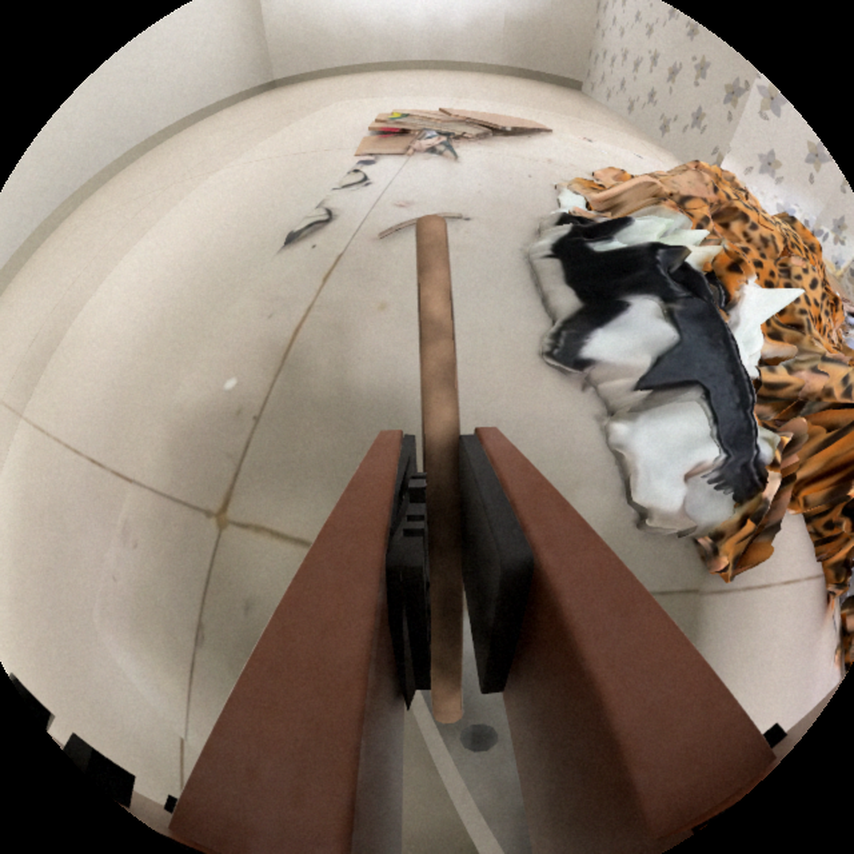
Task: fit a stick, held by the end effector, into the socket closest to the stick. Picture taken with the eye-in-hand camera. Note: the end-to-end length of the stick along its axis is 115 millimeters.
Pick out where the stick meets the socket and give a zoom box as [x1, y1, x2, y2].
[370, 620, 570, 820]
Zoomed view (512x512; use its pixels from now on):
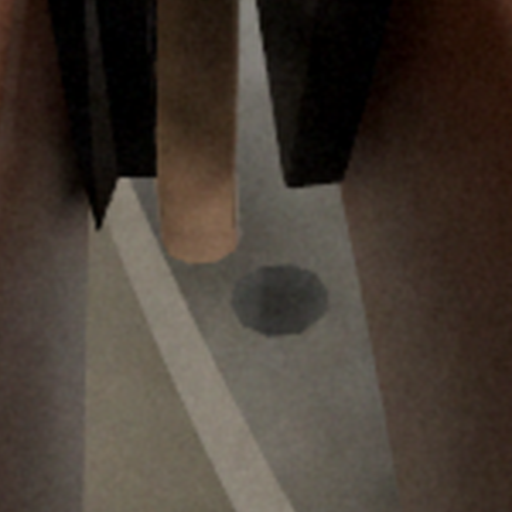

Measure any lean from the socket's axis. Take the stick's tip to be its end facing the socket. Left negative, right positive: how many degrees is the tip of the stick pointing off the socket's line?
2°

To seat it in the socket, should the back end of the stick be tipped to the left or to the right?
right

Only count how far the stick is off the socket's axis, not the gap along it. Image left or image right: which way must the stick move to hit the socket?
Image right

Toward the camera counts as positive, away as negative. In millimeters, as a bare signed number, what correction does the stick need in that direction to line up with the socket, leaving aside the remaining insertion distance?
3.2

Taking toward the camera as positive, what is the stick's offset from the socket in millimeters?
-3.2 mm

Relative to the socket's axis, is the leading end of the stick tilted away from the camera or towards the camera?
towards
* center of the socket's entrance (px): [280, 299]
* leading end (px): [200, 238]
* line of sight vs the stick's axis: 46 degrees
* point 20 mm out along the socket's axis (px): [294, 175]
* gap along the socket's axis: 6.3 mm
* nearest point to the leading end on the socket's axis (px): [284, 265]
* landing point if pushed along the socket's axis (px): [200, 273]
